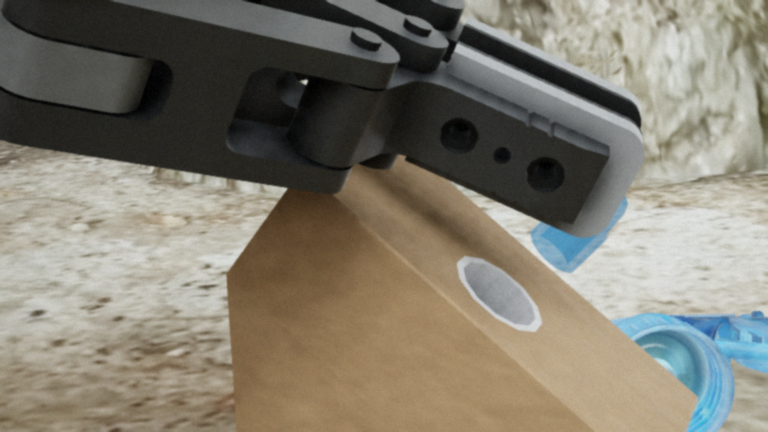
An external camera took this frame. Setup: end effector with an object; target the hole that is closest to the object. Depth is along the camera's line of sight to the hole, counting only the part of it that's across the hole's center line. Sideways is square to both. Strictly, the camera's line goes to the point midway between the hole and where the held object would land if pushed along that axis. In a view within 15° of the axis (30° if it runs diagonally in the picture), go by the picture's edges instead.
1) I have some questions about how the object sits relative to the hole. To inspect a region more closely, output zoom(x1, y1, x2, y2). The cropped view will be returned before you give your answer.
zoom(430, 200, 610, 380)
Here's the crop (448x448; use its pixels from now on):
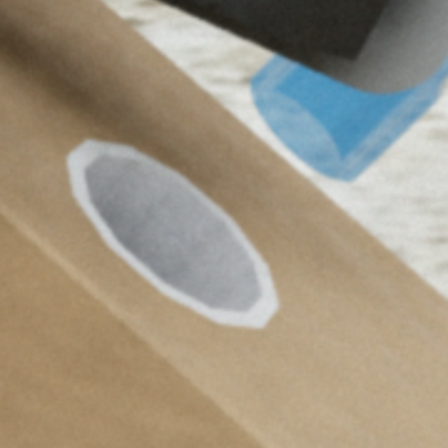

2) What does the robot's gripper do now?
Tilt the object's tail end 4° left, pivoting on its leading end. Shift the object 2.4 mm left. Then guide it straight in.
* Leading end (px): (302, 129)
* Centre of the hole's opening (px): (173, 232)
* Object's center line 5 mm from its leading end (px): (346, 86)
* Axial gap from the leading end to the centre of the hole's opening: 13.9 mm
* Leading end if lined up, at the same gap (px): (281, 105)
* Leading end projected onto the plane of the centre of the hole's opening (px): (193, 255)
